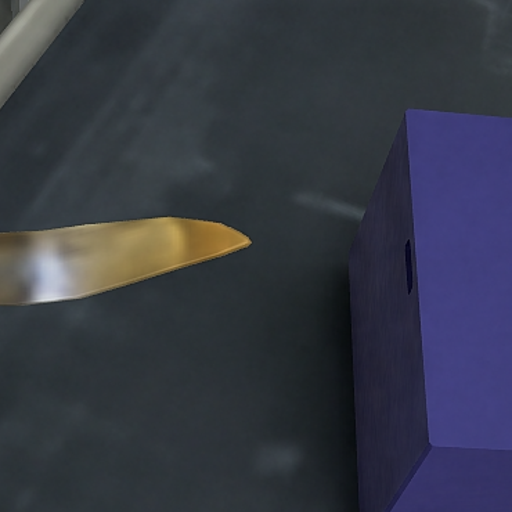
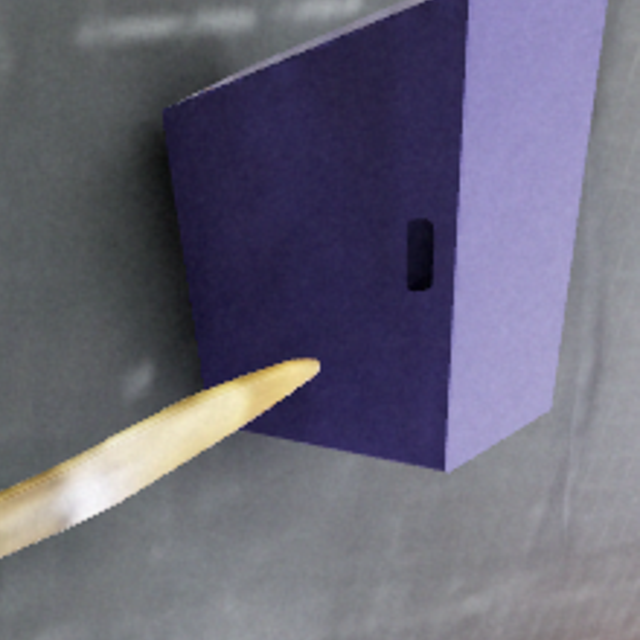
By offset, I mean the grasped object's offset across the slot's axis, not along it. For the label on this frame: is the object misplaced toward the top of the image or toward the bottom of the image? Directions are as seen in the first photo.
Top

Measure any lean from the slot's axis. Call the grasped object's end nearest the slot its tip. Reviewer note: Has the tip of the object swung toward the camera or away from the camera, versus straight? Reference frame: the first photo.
The tip has swung 7° toward the camera.

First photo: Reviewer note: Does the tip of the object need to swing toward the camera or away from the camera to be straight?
The tip needs to swing 7° away from the camera.

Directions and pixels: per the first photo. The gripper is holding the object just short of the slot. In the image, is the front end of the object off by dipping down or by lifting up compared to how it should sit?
up

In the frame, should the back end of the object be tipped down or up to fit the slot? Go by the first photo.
up

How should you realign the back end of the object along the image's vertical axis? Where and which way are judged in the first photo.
Tilt it up

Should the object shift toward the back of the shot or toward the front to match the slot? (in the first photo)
Toward the back

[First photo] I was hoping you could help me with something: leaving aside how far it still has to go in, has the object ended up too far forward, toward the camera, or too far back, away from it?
forward

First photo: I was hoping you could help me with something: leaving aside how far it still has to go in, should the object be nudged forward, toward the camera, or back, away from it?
back
